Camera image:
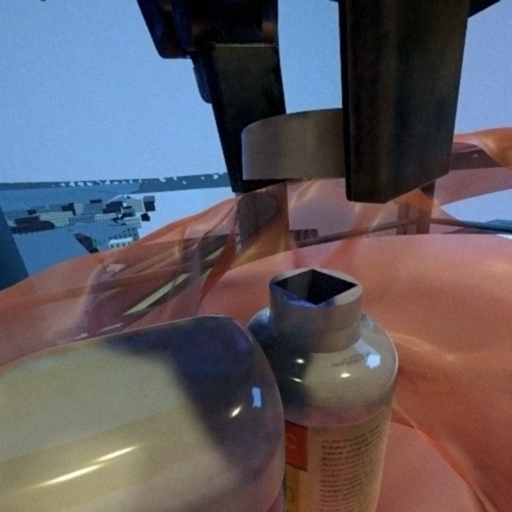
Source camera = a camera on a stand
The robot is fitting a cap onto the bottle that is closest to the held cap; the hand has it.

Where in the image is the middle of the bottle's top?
x=313, y=284

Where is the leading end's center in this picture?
x=318, y=177

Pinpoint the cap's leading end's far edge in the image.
x=318, y=178

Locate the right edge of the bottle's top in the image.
x=362, y=286

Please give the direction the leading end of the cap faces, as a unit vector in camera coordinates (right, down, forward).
[0.02, 0.95, 0.30]

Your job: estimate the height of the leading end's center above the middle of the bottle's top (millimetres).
35 mm

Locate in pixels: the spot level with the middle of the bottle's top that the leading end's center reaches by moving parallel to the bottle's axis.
x=316, y=298

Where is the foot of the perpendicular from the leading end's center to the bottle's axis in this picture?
x=315, y=177

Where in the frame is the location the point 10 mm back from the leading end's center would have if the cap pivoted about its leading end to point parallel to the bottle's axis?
x=319, y=135

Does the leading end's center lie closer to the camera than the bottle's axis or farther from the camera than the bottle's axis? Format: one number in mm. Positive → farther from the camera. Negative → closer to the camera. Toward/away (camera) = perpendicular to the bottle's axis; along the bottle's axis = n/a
-11

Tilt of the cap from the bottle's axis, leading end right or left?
Left

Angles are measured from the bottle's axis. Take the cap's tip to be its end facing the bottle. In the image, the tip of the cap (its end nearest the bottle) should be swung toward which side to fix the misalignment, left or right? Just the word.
right

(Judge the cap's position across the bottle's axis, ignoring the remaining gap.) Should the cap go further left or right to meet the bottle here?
left

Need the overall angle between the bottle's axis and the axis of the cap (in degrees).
2°
